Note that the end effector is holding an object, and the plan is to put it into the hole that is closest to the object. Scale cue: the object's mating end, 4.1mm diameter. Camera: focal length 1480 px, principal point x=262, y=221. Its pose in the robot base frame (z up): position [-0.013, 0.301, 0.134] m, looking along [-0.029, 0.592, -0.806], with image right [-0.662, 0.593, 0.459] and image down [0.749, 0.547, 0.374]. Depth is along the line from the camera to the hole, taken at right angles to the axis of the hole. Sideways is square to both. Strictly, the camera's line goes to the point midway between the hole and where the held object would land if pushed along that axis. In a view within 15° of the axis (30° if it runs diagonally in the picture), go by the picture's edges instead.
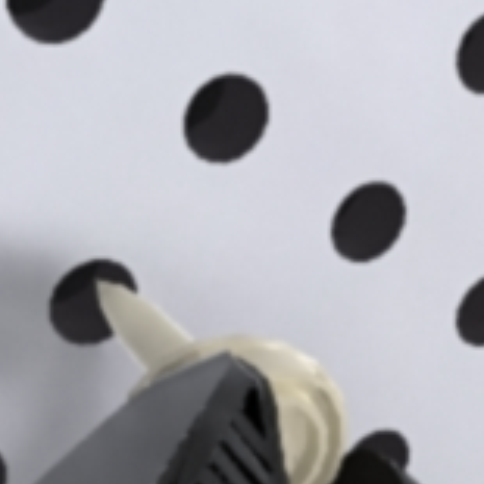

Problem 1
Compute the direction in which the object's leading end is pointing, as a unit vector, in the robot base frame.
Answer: [0.01, -0.01, -1.00]
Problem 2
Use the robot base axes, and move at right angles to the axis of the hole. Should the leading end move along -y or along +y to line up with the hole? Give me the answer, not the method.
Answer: +y
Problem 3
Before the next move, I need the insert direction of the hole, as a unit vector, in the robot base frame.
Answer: [0.00, 0.00, -1.00]
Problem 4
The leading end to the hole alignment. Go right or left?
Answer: Left
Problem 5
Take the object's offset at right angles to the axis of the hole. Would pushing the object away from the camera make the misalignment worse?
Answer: No
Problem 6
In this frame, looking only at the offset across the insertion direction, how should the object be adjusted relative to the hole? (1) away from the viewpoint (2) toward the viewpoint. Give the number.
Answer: 1
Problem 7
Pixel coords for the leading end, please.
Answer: x=95, y=279
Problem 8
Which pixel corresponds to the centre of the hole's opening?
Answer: x=93, y=302
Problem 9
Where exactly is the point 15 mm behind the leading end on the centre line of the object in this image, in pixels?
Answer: x=154, y=340
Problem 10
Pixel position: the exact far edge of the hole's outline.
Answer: x=119, y=331
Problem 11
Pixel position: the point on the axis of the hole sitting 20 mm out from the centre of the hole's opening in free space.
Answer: x=169, y=388
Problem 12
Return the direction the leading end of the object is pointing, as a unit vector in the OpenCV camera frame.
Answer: [-0.47, -0.37, 0.80]
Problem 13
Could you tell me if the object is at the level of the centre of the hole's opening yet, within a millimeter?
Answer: Yes
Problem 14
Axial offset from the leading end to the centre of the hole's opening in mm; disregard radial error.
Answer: 0.4 mm
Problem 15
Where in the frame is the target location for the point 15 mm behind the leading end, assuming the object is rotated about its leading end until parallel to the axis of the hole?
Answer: x=151, y=341
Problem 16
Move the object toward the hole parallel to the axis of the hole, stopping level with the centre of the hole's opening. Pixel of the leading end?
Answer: x=94, y=278
